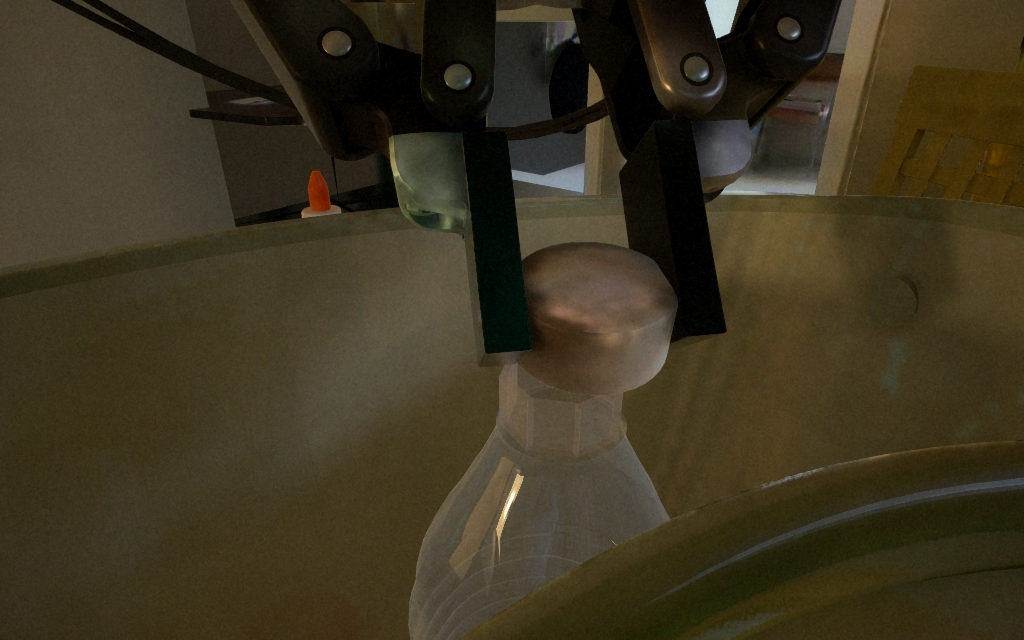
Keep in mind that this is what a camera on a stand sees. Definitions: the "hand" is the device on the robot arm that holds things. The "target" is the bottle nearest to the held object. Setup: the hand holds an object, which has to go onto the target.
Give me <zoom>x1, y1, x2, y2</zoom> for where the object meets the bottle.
<zoom>450, 210, 710, 470</zoom>
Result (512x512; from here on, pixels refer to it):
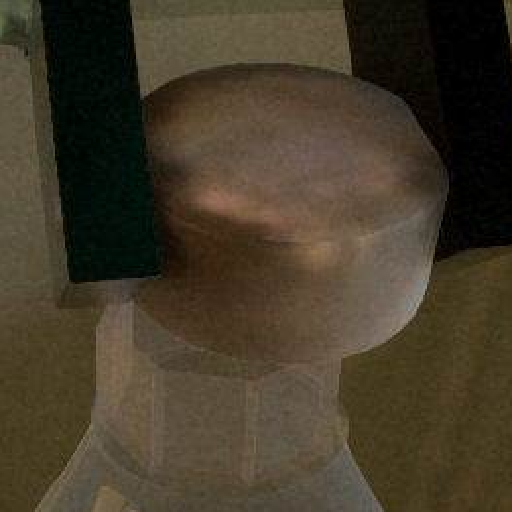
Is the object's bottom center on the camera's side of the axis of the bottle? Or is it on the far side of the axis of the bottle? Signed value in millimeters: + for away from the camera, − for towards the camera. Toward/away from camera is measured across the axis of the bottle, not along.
3.7
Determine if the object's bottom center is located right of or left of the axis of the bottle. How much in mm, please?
Right, 3.9 mm
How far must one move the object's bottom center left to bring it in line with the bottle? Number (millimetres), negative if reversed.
3.9
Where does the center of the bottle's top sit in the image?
(222, 317)
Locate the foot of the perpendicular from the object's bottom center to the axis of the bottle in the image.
(223, 283)
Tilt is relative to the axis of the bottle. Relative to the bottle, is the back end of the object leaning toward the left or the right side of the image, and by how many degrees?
Toward the right side, 2 degrees
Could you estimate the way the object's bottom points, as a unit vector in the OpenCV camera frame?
[0.00, 0.80, 0.60]
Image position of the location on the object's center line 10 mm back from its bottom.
(277, 176)
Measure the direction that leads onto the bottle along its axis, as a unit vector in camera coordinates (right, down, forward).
[0.00, 0.89, 0.45]
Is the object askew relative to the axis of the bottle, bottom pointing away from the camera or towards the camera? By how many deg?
Away, 10 degrees
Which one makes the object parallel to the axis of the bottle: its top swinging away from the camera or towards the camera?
Away
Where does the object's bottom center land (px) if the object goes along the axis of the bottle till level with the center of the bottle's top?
(266, 299)
